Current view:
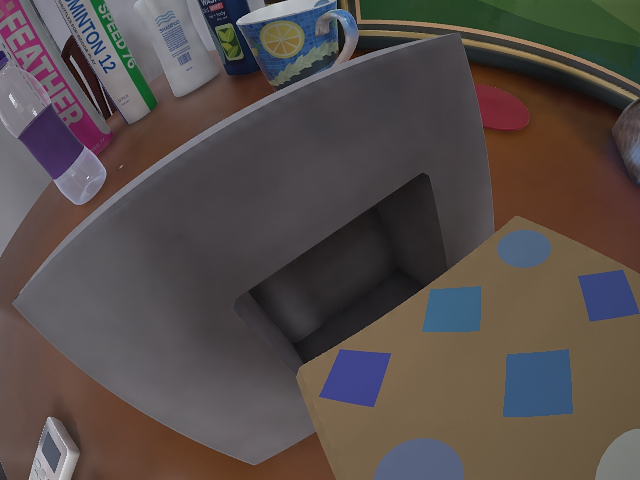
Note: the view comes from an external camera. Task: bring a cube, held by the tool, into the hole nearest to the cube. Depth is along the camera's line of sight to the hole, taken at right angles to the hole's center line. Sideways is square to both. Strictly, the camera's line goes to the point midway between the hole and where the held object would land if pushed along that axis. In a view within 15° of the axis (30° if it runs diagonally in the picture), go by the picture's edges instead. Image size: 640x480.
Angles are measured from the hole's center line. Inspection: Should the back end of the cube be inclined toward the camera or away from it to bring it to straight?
The back end should be inclined 6° away from the camera.

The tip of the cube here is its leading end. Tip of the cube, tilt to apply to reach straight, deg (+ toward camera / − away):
6°

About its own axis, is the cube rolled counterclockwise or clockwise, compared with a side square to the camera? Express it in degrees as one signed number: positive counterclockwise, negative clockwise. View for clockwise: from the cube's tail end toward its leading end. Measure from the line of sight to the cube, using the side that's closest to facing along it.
-14

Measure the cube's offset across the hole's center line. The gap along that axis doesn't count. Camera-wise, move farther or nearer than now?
Nearer

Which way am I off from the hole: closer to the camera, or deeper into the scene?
Deeper into the scene.

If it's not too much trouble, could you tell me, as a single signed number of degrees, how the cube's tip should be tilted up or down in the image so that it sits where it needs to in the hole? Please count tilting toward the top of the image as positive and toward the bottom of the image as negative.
-5°
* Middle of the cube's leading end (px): [441, 359]
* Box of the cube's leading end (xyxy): [289, 209, 514, 447]
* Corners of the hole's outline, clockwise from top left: [228, 304], [427, 168], [452, 306], [328, 404]
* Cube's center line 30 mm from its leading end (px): [525, 450]
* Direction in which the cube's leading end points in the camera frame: [-0.31, -0.36, 0.88]
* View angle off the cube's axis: 62°
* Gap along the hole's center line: 21 mm
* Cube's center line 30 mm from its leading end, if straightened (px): [534, 441]
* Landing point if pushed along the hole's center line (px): [389, 312]
